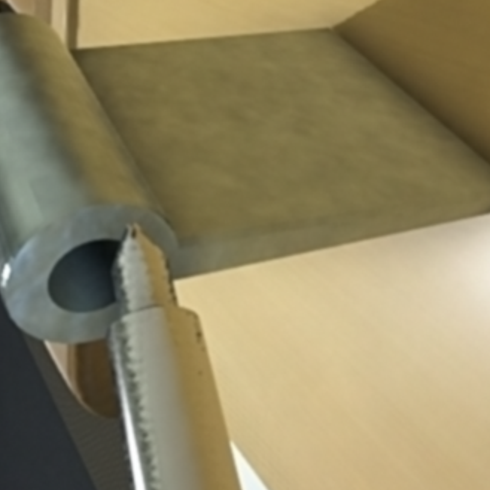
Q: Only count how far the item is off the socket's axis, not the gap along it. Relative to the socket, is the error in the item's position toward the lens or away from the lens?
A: Toward the lens

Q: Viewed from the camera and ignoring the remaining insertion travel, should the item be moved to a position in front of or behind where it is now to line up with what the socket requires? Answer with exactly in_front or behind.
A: behind

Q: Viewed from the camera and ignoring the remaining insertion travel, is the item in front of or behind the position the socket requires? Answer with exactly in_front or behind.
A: in_front

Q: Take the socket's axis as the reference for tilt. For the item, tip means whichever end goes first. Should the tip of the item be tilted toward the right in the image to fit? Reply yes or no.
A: no

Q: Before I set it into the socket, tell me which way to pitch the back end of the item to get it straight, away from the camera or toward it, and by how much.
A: Toward the camera by 13°

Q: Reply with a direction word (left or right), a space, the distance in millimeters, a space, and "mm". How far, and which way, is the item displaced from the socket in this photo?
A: right 6 mm
